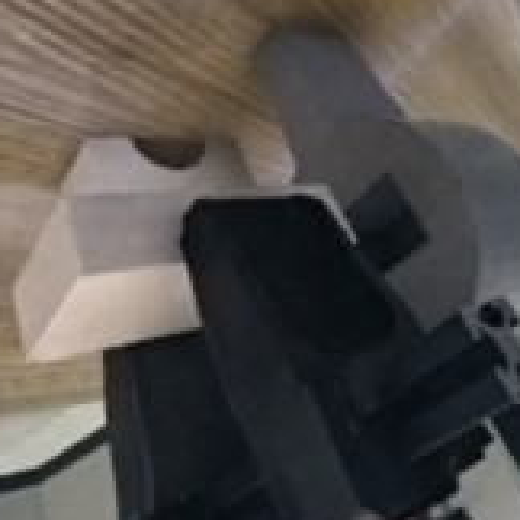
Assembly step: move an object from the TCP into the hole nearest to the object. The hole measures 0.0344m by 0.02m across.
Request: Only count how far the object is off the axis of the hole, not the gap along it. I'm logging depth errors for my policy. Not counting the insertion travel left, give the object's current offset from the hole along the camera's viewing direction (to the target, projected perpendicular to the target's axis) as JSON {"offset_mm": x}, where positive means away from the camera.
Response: {"offset_mm": -5.0}
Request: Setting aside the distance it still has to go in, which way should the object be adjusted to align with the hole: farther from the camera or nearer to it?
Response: Farther
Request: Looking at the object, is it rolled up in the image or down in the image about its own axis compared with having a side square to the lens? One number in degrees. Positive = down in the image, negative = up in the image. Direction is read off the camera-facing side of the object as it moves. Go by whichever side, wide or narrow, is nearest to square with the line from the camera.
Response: -27
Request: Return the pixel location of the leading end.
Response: (305, 248)
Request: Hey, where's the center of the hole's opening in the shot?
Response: (365, 239)
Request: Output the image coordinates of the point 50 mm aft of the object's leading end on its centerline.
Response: (99, 276)
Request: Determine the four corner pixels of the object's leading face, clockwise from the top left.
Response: (326, 183), (359, 240), (286, 309), (261, 254)
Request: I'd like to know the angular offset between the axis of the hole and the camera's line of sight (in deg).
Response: 41 degrees
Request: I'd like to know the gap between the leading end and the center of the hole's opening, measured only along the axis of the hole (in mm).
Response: 26.4 mm
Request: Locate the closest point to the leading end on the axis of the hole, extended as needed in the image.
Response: (291, 249)
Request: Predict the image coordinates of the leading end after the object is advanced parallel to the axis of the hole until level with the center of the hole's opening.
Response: (380, 237)
